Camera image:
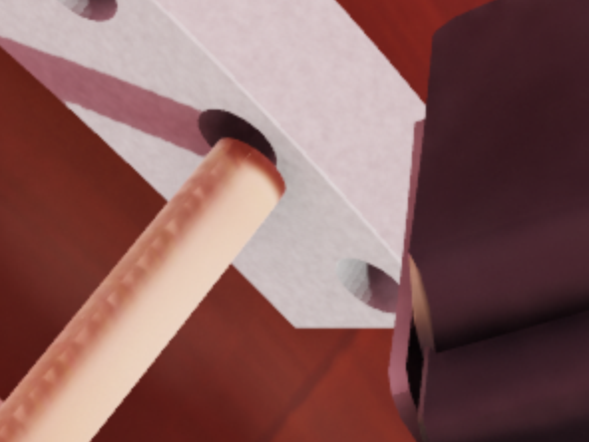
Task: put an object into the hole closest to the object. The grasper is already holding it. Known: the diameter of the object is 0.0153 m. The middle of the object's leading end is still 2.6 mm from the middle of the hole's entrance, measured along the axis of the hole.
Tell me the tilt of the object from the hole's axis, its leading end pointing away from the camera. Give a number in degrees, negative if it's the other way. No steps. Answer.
-3.1
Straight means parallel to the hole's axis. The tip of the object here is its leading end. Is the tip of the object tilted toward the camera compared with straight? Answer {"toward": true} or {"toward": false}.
{"toward": true}
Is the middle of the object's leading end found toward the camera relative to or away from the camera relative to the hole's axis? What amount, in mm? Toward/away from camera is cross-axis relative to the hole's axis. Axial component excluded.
Away, 0.3 mm
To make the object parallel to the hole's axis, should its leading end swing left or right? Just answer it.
Left
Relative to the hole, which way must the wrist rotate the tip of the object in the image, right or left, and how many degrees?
Left, 3.0 degrees
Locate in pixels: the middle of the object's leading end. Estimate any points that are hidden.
(250,168)
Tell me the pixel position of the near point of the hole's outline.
(249,123)
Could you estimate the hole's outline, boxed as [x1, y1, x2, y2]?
[198, 109, 276, 173]
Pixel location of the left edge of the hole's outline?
(199,115)
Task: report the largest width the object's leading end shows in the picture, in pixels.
84 px
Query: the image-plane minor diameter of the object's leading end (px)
35 px
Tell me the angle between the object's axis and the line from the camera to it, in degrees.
64.8°
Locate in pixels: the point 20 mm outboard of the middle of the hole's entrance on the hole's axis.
(179,221)
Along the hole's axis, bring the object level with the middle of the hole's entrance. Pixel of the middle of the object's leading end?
(258,158)
